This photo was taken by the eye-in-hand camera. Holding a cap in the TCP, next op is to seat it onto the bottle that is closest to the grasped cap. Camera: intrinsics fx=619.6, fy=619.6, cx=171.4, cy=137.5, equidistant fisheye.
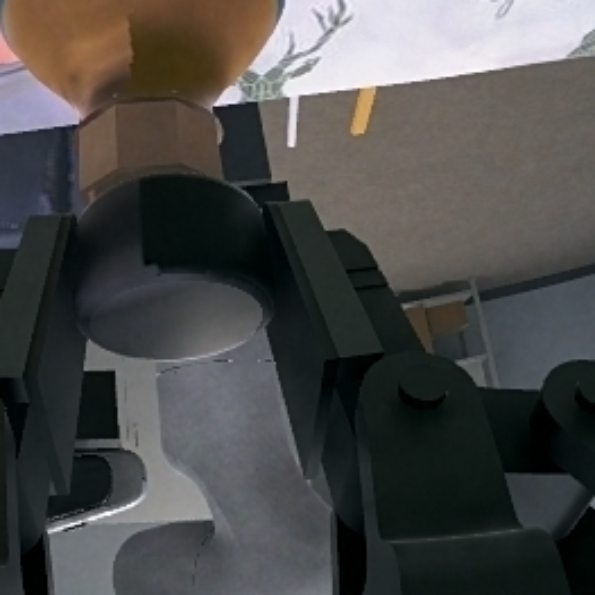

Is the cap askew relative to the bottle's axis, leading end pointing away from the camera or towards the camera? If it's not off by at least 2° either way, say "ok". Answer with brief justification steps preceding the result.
If it were straight, the cap would be seen about 66° from end-on
It's seen about 53° from end-on
Its tail end leans 66 - 53 = 13° towards the camera, so its leading end points away from the camera
Answer: Away

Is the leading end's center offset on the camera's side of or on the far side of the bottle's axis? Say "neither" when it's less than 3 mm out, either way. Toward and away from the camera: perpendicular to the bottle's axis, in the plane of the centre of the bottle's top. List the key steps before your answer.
Leading end at (169, 227), bottle at (151, 201)
Gap along the axis ≈ 4.9 mm
Pushed straight on, it lands at (167, 199)
Its miss has a component of 0.5 px towards the camera
Scale that way ≈ 2.71 px/mm
Offset = 0.5 / 2.71 = 0.2 mm
Answer: neither

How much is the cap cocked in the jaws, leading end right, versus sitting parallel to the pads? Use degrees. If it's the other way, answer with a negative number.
-1

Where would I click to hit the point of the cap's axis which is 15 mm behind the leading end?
(175, 308)

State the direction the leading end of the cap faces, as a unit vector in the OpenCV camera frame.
[-0.06, -0.71, 0.70]

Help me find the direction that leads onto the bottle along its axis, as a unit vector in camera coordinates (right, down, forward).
[-0.08, -0.84, 0.53]

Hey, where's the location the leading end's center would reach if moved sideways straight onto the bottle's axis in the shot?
(153, 228)

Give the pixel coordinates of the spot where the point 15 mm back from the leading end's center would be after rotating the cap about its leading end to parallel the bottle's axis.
(176, 317)
